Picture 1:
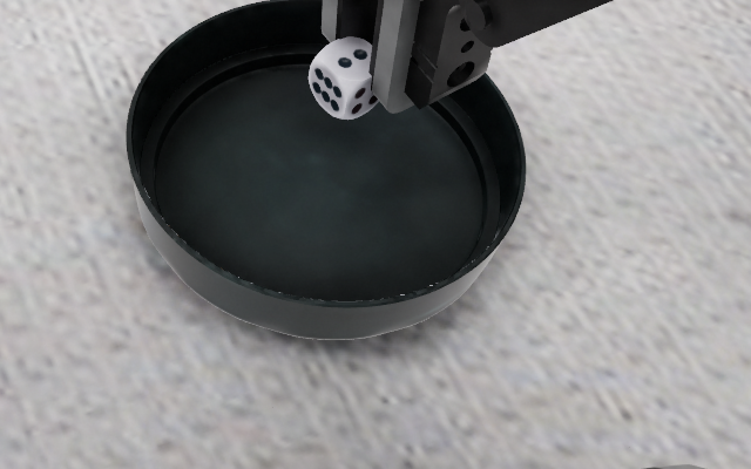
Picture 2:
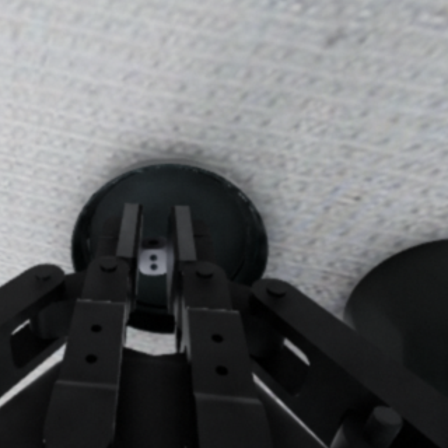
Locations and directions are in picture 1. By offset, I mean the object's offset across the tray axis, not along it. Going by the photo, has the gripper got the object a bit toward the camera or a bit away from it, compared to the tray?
A bit away from the camera, 7.9 mm.

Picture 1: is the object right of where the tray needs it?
yes

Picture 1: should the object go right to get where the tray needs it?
no

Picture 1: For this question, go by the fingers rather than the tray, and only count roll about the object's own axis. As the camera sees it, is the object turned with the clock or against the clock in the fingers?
against
